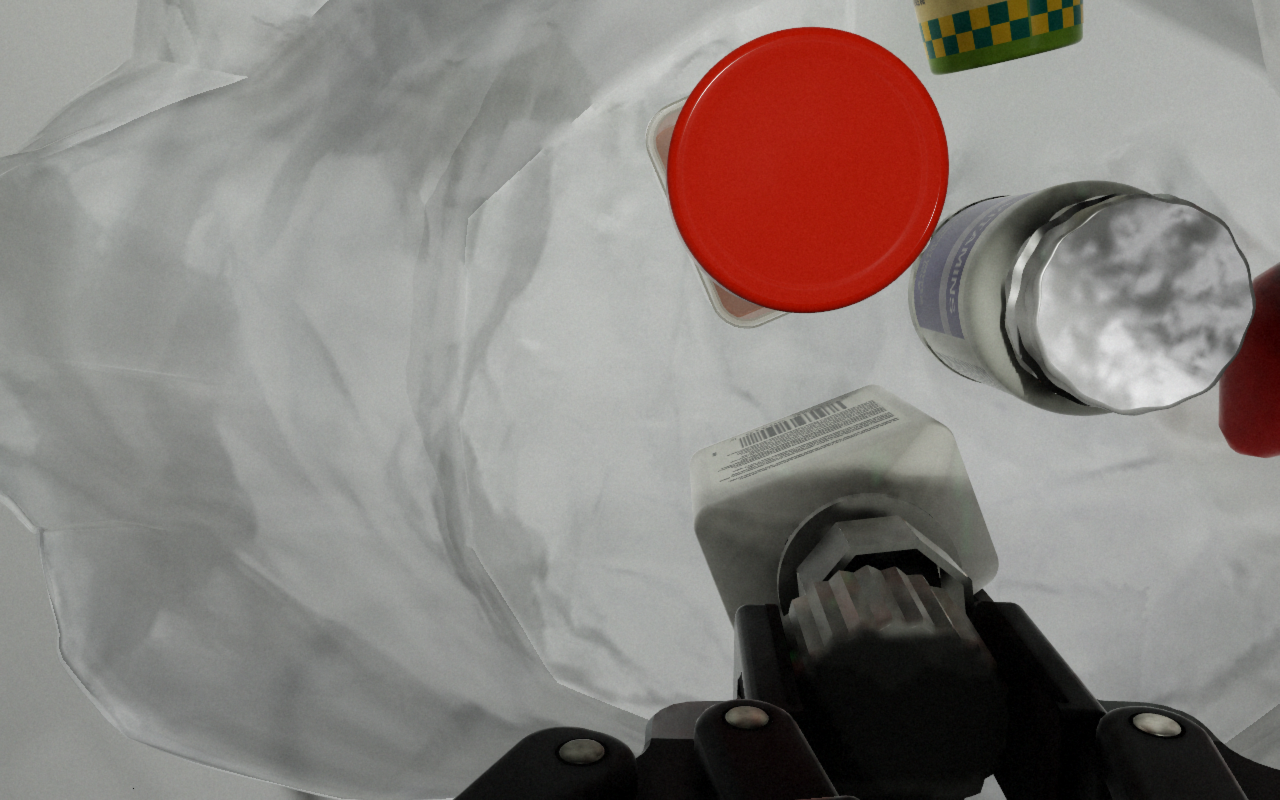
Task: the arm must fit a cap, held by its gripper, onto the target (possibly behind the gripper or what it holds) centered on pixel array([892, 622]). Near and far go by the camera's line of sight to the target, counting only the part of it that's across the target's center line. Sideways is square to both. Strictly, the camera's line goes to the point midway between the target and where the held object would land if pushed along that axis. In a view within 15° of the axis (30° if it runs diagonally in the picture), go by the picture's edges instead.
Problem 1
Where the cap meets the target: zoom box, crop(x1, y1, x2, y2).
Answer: crop(660, 330, 1130, 800)
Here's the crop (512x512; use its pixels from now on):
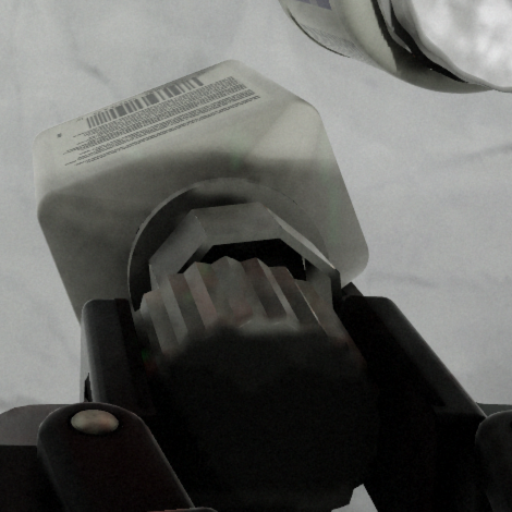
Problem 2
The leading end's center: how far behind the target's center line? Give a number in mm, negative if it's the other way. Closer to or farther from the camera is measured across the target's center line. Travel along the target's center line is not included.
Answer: 4
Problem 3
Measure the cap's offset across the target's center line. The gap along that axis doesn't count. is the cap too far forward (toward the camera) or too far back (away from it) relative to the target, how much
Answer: too far back, 4 mm
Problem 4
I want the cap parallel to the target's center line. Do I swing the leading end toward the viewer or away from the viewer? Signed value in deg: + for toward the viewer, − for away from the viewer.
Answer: -4
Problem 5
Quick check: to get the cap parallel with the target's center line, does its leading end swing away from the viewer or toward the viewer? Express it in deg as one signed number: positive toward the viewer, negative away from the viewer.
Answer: -4
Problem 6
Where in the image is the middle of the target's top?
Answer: (253, 319)
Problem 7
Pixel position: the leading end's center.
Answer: (229, 364)
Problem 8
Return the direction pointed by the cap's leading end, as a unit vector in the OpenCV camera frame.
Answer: [0.02, -0.21, 0.98]
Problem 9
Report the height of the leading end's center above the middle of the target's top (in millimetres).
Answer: 2
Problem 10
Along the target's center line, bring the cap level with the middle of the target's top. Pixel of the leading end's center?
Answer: (227, 359)
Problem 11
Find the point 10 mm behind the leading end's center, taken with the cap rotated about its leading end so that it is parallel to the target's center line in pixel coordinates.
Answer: (243, 392)
